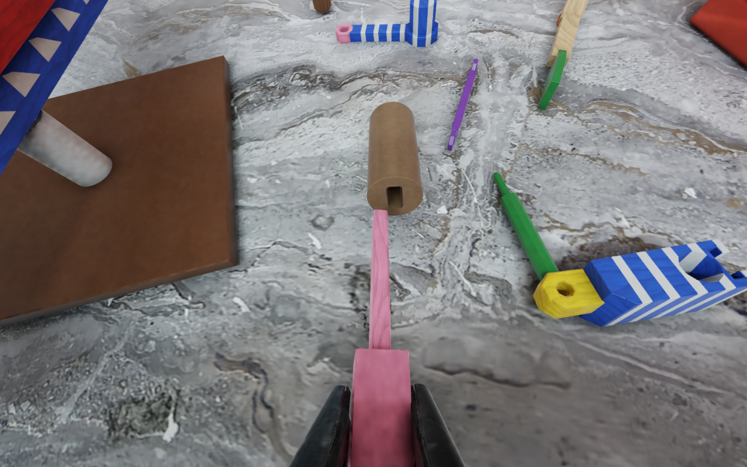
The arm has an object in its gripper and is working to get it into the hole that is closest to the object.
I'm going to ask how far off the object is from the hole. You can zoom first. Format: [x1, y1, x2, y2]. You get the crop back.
[280, 150, 480, 350]
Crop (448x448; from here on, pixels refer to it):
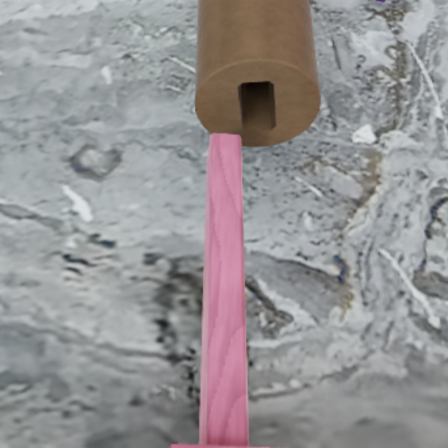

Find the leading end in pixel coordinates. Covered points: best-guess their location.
(223, 146)

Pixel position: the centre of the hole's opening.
(257, 107)

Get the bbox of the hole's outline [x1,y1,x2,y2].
[237, 80, 276, 131]

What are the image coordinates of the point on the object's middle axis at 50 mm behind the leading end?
(222, 395)

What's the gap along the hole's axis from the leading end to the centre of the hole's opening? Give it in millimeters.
8.6 mm

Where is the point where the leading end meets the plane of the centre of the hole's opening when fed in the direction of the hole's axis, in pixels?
(223, 114)

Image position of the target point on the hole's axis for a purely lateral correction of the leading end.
(258, 139)

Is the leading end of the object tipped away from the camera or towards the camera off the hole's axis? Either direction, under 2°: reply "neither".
neither

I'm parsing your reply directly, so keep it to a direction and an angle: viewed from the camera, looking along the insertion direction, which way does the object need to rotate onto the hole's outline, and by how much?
counterclockwise 12°

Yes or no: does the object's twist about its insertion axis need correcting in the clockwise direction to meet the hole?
No

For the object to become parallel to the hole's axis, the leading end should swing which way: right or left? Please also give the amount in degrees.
0°

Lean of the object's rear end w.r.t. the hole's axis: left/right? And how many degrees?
0°

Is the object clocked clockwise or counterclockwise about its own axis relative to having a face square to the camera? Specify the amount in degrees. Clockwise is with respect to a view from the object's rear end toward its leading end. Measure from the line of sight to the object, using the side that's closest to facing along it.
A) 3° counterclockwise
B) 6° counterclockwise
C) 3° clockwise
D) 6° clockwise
D

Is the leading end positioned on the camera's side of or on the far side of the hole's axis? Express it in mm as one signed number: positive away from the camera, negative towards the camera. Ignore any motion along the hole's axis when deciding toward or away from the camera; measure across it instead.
2.0

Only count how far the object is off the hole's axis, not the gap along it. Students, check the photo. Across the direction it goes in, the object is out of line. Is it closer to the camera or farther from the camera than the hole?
Farther
